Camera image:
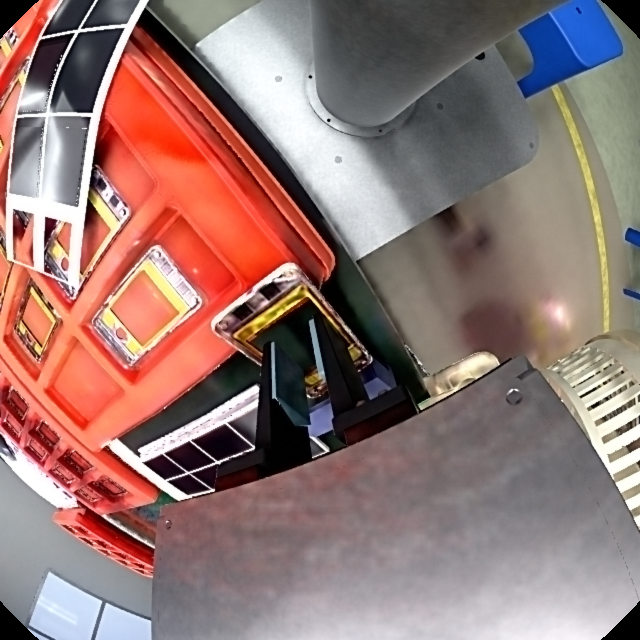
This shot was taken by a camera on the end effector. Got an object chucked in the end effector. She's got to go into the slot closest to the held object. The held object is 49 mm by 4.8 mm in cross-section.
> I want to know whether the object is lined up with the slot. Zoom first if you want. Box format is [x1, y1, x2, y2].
[140, 180, 460, 500]
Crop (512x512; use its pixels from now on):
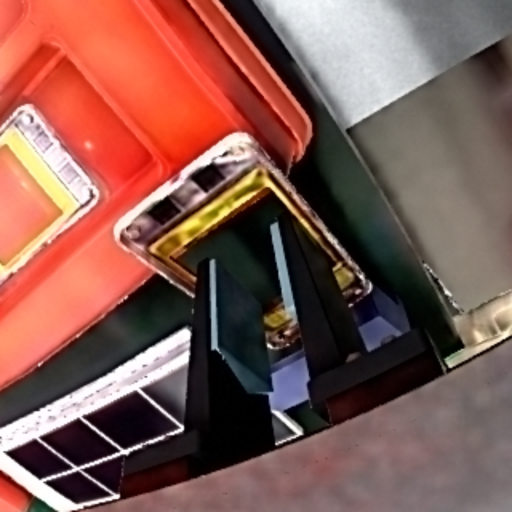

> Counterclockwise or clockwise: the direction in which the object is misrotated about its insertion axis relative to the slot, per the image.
counterclockwise

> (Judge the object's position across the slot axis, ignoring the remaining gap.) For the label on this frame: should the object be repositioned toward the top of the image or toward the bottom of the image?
Bottom

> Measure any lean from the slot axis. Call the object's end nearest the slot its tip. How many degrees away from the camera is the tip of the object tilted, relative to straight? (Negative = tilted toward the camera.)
3°
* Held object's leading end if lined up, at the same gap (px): [281, 337]
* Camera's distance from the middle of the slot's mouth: 21.1 cm
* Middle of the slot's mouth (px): [293, 343]
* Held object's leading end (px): [323, 317]
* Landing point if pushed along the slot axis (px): [335, 325]

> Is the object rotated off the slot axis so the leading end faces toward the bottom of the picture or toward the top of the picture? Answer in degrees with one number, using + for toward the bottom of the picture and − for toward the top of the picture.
5

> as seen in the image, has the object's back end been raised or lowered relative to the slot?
it's been raised.

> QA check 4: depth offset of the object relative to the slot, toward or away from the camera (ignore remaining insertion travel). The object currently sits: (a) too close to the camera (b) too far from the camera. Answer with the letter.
a

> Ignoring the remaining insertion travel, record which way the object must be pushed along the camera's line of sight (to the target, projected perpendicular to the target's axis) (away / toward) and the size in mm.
Away, 14 mm

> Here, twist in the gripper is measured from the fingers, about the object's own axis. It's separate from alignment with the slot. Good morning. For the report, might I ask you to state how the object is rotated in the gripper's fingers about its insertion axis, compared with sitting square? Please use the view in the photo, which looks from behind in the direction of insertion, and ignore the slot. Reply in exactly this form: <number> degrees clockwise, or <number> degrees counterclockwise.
6 degrees counterclockwise

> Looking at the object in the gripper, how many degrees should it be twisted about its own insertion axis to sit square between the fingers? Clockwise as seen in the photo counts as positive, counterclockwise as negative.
6°
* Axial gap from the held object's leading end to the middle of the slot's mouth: 10 mm
